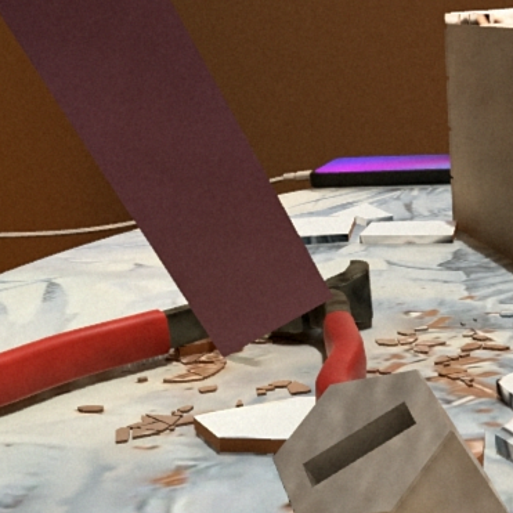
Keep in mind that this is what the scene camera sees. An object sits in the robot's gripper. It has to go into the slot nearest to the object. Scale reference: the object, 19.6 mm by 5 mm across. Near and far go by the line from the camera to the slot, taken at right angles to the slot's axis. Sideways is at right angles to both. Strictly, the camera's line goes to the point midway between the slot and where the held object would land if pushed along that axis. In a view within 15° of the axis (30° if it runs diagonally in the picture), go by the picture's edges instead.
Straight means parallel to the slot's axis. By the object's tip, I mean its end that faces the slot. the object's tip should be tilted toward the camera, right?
no
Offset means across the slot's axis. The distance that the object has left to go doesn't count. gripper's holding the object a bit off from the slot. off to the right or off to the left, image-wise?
to the right
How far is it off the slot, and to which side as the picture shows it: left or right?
1.2 mm to the right
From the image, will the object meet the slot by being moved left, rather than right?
Yes
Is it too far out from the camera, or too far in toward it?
Too far out from the camera, 1.7 mm.
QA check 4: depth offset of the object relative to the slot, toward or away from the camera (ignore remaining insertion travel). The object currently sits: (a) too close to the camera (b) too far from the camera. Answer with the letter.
b
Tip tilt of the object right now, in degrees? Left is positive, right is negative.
+5°
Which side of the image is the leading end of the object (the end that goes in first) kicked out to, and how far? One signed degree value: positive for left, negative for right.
5°
